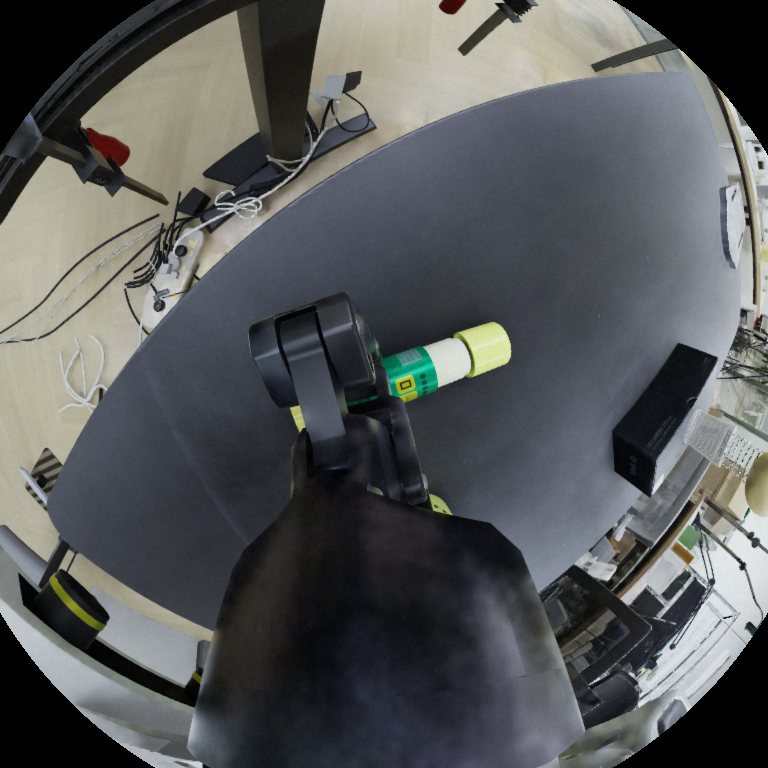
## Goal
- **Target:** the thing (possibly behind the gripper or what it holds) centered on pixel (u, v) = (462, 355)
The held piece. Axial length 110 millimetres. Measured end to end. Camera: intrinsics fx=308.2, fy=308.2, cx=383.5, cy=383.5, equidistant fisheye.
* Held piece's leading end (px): [461, 355]
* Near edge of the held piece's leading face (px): [469, 353]
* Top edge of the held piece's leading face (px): [454, 337]
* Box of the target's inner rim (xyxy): [452, 335, 473, 375]
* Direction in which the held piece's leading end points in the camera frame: [0.93, -0.34, 0.16]
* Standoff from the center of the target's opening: 1.8 mm
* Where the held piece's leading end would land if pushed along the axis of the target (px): [463, 355]
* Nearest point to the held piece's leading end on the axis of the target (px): [460, 356]
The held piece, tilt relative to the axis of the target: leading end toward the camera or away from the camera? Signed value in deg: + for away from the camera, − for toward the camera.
1
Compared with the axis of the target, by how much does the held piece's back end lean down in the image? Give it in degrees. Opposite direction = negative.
1
